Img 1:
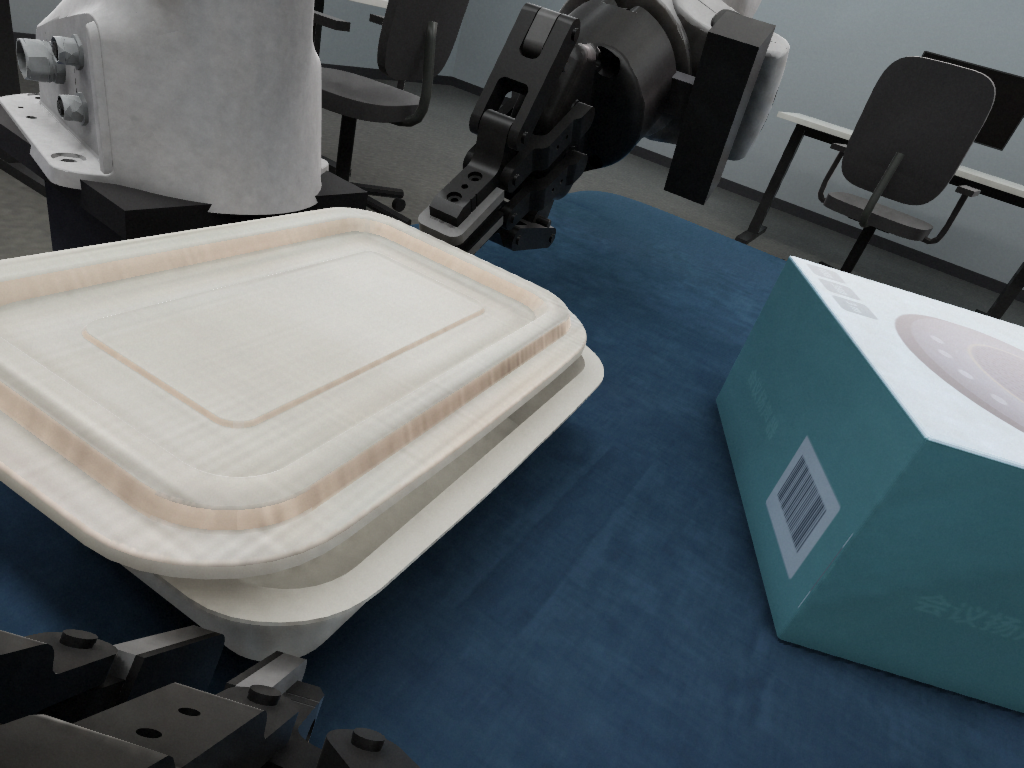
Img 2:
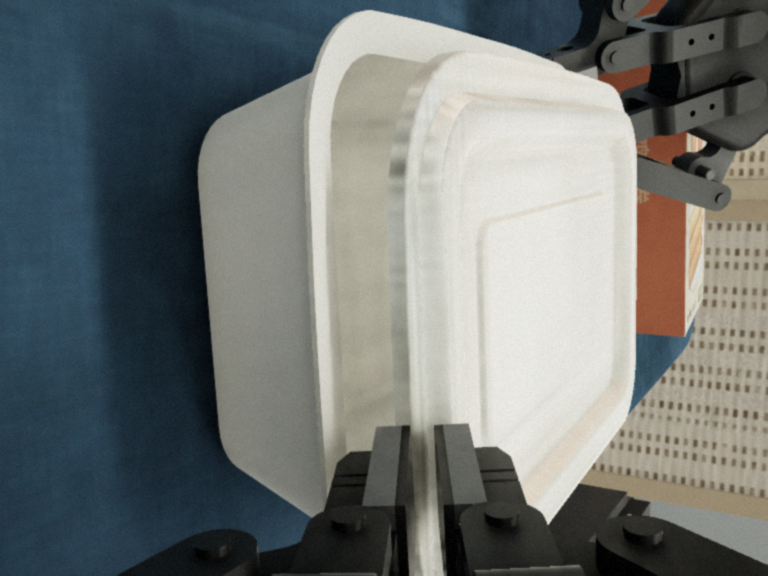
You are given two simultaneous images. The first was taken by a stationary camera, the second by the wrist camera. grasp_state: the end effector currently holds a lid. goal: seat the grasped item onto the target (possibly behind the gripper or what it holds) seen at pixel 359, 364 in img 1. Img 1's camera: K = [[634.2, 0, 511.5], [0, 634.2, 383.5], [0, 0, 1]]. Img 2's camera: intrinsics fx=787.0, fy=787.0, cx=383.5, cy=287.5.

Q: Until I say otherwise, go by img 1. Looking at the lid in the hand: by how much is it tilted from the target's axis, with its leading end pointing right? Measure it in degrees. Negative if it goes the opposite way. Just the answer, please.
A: -1
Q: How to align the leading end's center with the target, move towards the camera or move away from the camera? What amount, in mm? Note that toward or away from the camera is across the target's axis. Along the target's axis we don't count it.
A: 1 mm away
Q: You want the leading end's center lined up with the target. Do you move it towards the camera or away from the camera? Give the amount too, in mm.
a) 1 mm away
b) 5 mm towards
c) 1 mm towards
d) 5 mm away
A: a
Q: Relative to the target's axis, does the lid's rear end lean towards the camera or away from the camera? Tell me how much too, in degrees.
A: 0°
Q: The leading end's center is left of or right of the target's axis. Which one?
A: Left
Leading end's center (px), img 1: [321, 327]
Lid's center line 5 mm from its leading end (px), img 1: [323, 312]
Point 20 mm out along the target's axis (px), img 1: [367, 310]
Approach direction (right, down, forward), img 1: [-0.25, 0.83, 0.50]
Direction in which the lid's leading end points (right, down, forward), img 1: [-0.27, 0.83, 0.50]
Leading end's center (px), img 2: [545, 296]
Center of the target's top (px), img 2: [493, 268]
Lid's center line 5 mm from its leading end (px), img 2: [562, 297]
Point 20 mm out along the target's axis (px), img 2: [561, 271]
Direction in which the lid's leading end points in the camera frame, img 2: [-0.87, -0.05, 0.49]
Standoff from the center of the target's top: 13 mm
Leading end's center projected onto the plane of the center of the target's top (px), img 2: [504, 294]
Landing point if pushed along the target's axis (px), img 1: [317, 361]
